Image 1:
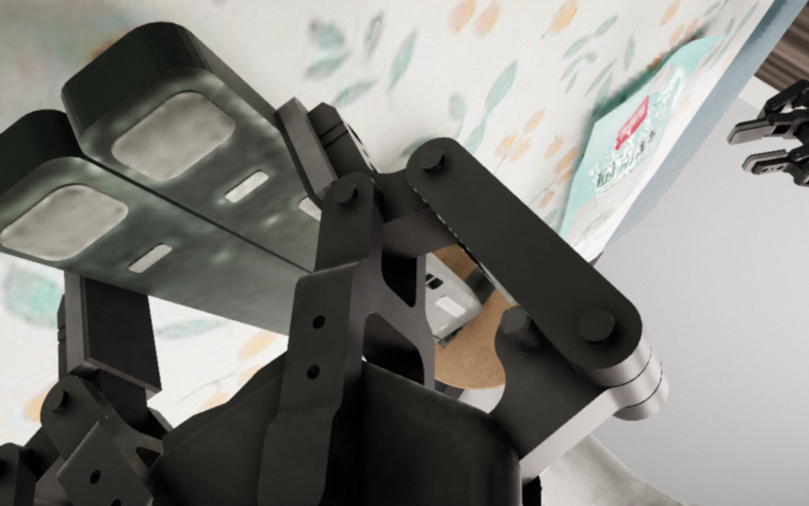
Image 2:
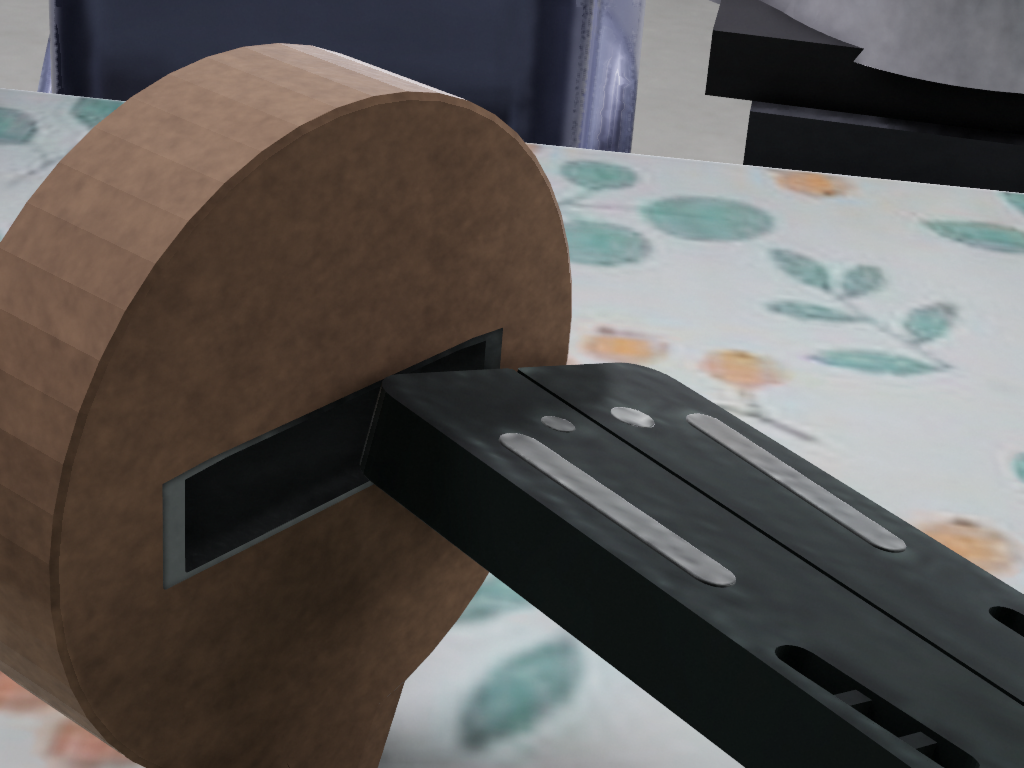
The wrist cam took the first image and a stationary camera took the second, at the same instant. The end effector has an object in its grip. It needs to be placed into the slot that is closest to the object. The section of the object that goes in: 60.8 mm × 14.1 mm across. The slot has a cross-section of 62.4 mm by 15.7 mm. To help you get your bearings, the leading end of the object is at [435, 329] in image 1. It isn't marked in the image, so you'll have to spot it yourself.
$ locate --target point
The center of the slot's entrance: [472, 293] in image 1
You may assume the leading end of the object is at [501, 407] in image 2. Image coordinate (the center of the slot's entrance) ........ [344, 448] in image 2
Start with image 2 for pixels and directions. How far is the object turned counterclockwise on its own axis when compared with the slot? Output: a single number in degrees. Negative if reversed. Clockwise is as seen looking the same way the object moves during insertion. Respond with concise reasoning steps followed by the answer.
Across its leading end, its midline runs from [489, 446] to [513, 367]
Matched to the slot, that would run from [497, 444] to [505, 369]
So it's rolled about 13° clockwise
Final answer: -13

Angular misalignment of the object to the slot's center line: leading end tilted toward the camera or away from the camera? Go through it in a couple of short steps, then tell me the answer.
If it were straight, the object would be seen about 57° from end-on
It's seen about 51° from end-on
Its back end leans 57 - 51 = 6° toward the camera, so its leading end points away from the camera
Final answer: Away

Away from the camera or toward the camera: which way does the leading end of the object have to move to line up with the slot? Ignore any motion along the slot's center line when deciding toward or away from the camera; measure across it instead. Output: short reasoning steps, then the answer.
Image 2: leading end at [501, 407], slot at [344, 448]
Image 1: leading end at [435, 329], slot at [472, 293]
Let g be the gap along the axis, d the offset away from image 2's camera, and s the offset downward in image 2
s ≈ -16.1 mm
In image 2 it looks 18.7 mm out along the axis: 0.81 g + 0.59 d + 0.02 s = 18.7
In image 1 it looks 17.7 mm out along the axis: 0.31 g + 0.88 d + 0.35 s = 17.7
Solving: g = 5.6 mm, d = 24.5 mm
Final answer: Toward

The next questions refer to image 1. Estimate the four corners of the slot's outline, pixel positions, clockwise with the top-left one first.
[498, 242], [518, 260], [447, 343], [429, 324]

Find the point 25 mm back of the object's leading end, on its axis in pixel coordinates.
[422, 322]

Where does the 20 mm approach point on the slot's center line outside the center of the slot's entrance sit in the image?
[461, 291]

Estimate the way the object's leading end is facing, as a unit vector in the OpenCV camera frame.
[0.32, 0.25, 0.91]

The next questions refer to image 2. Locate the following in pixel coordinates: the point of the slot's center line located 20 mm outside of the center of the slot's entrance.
[445, 500]

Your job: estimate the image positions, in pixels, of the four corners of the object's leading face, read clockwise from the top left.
[377, 375], [633, 361], [609, 435], [354, 458]

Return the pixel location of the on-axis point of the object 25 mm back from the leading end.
[609, 480]

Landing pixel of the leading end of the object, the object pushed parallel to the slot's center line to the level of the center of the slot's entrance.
[473, 394]

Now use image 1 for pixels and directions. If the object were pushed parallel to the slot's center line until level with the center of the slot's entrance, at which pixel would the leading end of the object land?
[438, 329]

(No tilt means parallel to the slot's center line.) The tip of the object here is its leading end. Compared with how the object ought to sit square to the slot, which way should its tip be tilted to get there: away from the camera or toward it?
Toward it

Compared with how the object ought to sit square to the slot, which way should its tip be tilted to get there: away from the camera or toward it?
Toward it
